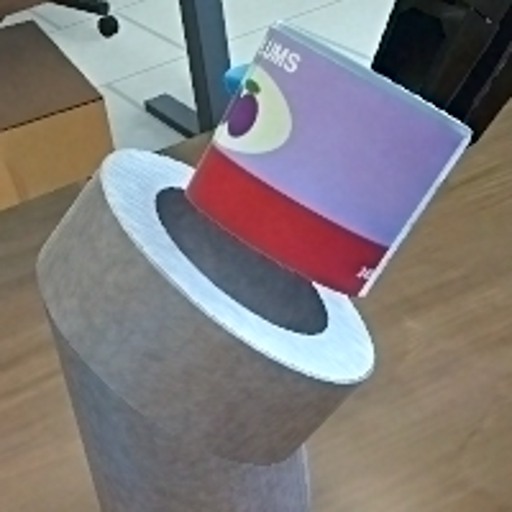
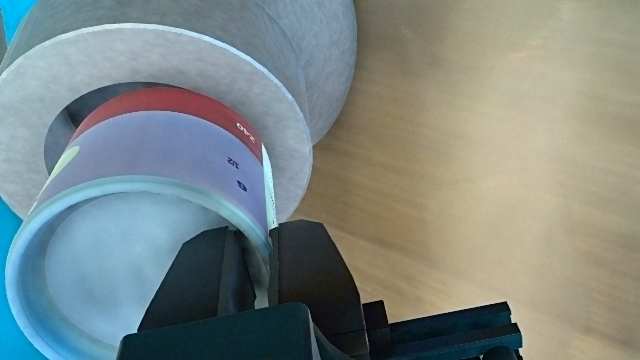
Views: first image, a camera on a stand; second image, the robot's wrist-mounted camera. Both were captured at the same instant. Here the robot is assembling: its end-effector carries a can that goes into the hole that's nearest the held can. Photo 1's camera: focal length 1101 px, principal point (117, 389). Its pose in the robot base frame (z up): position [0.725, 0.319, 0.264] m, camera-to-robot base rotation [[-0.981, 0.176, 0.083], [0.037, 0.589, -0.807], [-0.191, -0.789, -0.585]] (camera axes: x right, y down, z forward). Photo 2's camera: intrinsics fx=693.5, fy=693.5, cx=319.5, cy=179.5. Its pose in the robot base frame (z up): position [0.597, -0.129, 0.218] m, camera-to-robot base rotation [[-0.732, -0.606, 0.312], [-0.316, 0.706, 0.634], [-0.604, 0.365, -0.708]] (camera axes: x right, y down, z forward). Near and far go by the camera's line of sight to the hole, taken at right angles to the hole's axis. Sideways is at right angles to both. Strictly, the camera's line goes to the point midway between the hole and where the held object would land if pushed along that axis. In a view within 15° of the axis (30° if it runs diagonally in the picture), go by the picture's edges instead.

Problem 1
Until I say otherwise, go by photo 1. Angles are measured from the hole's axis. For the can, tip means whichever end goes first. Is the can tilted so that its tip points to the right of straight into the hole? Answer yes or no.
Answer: yes
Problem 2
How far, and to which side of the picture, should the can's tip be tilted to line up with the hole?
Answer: 9° to the left
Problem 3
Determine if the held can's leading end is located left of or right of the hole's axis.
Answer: right
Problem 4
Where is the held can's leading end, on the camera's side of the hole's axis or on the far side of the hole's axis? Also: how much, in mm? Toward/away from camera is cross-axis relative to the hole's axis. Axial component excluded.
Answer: 5.2 mm to the far side
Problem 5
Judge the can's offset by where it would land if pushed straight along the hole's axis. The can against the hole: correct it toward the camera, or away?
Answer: toward the camera
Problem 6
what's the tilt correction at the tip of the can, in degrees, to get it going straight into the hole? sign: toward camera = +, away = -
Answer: -9°
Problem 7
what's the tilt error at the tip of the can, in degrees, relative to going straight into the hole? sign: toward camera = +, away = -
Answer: +9°
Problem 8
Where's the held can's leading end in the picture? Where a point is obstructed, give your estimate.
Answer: (274, 243)
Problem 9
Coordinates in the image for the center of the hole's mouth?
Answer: (243, 258)
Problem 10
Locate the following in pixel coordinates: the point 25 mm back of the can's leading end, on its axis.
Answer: (317, 170)
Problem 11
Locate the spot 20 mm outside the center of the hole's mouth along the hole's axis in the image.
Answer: (284, 208)
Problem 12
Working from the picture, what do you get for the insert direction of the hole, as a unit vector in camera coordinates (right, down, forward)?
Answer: [-0.55, 0.68, 0.47]
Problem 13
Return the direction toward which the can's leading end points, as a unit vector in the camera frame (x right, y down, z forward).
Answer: [-0.47, 0.82, 0.32]
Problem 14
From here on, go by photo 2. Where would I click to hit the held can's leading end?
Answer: (170, 180)
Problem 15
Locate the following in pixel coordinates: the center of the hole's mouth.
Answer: (152, 166)
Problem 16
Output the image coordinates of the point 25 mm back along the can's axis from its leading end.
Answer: (161, 226)
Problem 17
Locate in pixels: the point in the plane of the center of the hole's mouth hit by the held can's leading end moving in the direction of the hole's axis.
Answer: (172, 162)
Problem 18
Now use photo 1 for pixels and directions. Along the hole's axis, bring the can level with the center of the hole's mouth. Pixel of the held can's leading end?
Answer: (257, 263)
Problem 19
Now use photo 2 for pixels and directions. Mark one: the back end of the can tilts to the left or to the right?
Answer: left
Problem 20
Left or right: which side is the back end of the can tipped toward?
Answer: Left
